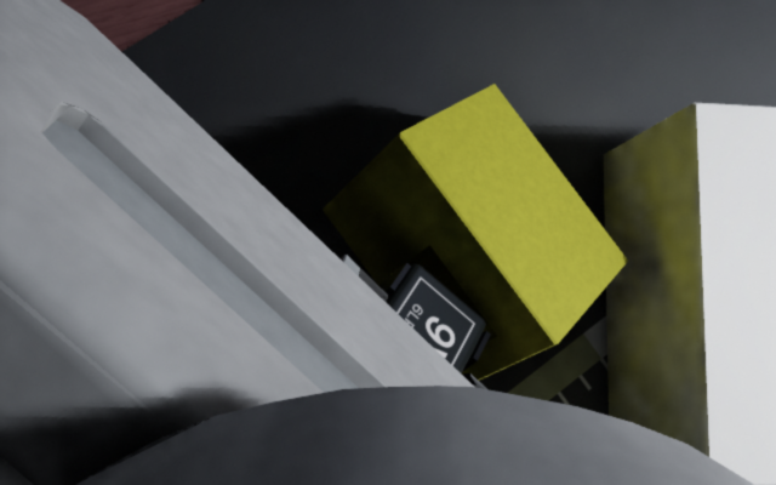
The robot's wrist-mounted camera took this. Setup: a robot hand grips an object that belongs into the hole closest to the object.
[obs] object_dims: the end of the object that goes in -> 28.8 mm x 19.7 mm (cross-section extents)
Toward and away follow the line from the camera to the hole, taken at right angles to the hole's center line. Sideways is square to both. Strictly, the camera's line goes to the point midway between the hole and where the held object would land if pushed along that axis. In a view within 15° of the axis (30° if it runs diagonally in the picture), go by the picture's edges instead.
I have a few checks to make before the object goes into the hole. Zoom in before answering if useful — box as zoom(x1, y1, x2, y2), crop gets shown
zoom(360, 180, 570, 390)
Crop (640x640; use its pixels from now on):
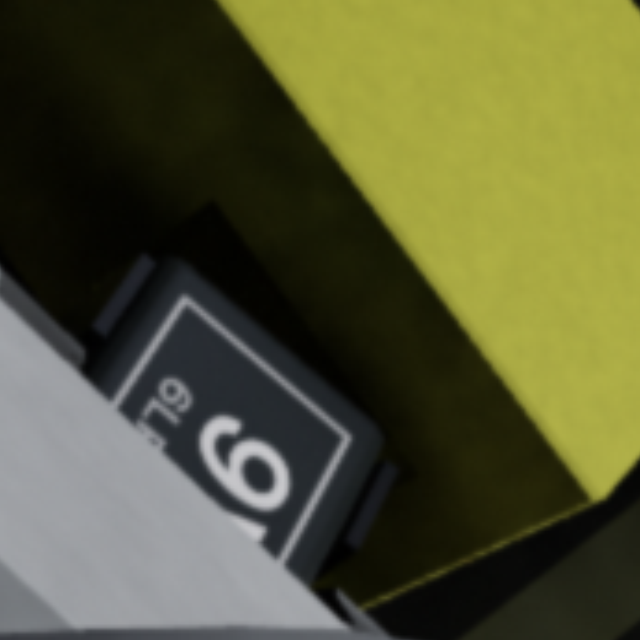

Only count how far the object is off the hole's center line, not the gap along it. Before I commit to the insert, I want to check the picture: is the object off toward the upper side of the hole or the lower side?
It's off toward the upper side in the picture.

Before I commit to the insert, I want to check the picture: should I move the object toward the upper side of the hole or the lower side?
Move it toward the lower side in the picture.

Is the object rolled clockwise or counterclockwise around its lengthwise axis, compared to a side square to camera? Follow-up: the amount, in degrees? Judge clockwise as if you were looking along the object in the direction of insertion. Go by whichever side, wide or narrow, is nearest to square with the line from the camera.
13° clockwise

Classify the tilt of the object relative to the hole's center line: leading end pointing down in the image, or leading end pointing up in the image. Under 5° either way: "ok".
up

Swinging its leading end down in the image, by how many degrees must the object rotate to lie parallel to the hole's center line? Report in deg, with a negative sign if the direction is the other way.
+13

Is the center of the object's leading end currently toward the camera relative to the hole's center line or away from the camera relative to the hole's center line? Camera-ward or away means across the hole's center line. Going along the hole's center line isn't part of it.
toward

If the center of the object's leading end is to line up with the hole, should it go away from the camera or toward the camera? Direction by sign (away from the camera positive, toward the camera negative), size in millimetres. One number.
+3.0

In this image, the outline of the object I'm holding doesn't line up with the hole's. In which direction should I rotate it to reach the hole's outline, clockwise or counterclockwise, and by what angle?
Clockwise, 5°.

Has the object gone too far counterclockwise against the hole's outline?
Yes

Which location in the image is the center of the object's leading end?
[229, 378]

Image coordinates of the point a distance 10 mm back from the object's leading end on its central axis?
[183, 452]

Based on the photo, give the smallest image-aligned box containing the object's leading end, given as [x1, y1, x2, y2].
[59, 246, 381, 515]

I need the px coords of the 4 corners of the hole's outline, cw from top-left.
[82, 294], [212, 198], [419, 475], [273, 551]

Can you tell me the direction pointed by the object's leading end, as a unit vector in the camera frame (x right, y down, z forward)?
[0.44, -0.58, 0.69]

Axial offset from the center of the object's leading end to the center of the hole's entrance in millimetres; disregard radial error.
4.1 mm

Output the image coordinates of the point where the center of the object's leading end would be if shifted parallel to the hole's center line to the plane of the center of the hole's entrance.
[253, 357]

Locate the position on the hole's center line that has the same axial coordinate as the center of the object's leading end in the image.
[219, 402]

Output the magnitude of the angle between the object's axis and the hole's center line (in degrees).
13
